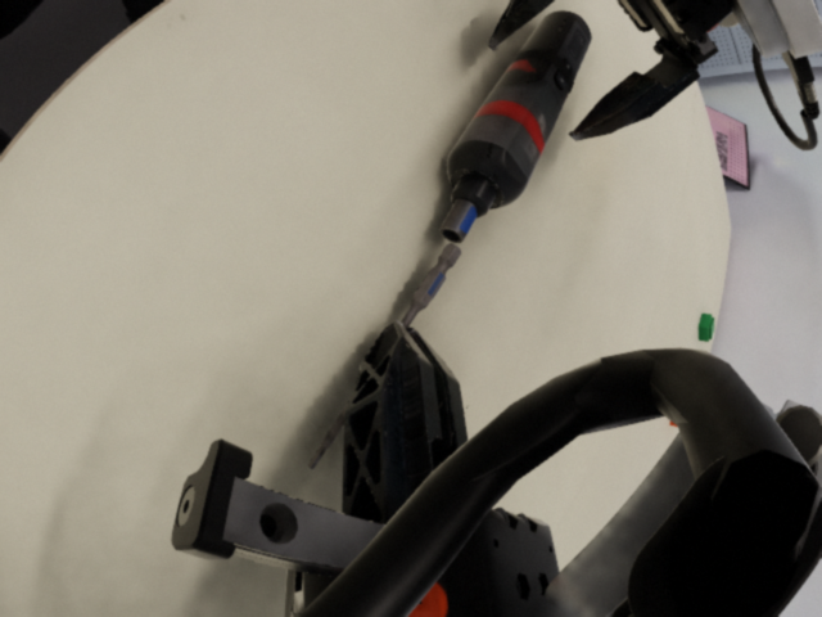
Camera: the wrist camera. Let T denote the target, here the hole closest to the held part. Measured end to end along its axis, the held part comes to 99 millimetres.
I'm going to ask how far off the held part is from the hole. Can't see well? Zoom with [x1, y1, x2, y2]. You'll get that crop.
[400, 200, 530, 330]
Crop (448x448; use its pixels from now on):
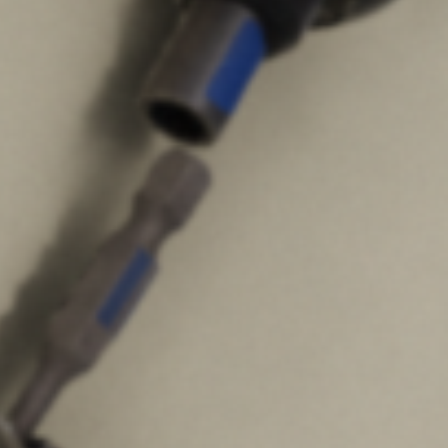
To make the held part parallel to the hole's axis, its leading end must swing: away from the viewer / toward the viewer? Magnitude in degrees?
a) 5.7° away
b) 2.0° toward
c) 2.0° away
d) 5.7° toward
a
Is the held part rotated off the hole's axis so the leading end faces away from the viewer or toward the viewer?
Toward
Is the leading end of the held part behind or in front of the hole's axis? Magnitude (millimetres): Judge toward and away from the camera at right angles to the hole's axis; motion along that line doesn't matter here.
In front, 0.5 mm
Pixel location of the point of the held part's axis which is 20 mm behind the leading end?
(94, 309)
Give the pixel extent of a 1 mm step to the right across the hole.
8.9
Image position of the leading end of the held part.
(190, 161)
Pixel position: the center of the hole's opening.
(176, 121)
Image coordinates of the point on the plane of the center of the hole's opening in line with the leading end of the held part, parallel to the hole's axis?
(205, 135)
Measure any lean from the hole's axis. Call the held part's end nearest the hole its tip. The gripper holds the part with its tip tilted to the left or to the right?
The tip is tilted to the right.
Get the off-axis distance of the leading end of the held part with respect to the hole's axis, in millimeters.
3.6 mm
